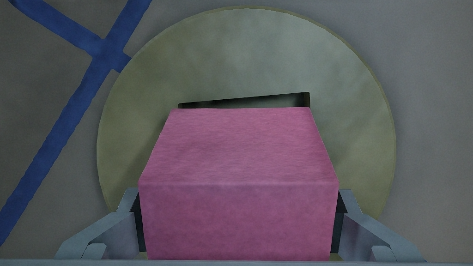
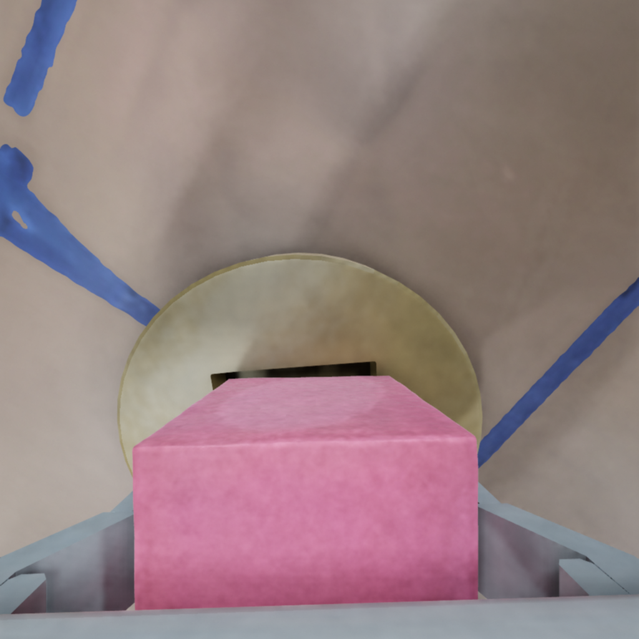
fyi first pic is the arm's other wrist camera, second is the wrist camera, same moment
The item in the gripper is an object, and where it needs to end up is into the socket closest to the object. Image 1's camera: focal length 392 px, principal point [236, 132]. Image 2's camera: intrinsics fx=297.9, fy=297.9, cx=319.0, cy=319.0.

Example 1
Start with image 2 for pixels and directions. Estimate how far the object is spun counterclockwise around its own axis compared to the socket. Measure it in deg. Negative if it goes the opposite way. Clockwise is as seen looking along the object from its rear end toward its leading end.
-4

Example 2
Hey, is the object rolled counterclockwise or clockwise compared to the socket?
Clockwise

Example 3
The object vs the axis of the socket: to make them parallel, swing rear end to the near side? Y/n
No

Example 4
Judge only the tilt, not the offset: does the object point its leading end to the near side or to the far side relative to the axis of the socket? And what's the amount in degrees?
Far side, 15 deg
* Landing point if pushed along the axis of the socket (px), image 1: [238, 161]
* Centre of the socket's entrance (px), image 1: [247, 161]
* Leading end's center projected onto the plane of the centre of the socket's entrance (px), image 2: [310, 440]
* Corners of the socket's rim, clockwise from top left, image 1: [175, 102], [309, 91], [314, 217], [189, 227]
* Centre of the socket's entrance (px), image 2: [300, 440]

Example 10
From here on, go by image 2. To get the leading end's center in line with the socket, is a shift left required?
Yes

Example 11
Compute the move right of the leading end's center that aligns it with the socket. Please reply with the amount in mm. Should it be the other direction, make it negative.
-4
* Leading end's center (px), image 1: [239, 167]
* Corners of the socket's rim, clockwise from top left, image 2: [208, 373], [376, 361], [380, 499], [233, 509]
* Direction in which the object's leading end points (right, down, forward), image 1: [0.01, -0.44, 0.90]
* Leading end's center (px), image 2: [310, 458]
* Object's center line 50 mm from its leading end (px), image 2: [308, 576]
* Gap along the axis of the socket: 10 mm
